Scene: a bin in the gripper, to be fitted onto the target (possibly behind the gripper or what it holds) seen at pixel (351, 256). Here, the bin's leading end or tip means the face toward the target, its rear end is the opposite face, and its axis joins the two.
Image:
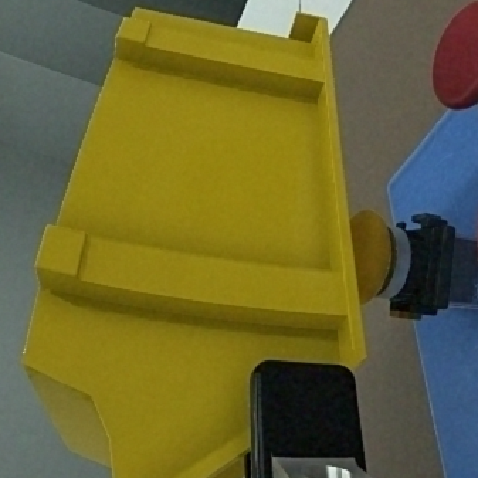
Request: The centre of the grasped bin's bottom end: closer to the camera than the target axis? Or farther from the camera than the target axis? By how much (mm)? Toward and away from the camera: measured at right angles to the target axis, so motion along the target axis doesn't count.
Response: closer, 1.8 mm
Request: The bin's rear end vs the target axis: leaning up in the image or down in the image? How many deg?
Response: down, 4 degrees
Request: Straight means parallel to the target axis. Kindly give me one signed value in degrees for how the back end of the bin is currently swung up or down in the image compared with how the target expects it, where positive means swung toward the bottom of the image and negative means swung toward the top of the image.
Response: +4°
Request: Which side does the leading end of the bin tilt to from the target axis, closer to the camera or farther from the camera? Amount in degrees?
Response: closer, 8 degrees
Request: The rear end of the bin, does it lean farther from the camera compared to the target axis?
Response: yes
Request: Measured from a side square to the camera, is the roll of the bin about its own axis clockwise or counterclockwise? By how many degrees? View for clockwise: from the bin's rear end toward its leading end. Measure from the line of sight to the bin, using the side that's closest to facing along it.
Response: counterclockwise, 35 degrees
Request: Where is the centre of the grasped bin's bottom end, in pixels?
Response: [297, 241]
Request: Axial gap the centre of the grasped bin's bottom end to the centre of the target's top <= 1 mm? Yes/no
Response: no
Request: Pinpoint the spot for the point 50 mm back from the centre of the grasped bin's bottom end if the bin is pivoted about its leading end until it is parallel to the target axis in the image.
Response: [167, 210]
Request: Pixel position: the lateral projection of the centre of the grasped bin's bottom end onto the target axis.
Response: [294, 245]
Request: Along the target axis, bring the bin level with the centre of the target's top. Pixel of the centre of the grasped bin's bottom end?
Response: [354, 252]
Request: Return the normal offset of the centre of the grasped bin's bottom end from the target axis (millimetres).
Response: 2.7 mm
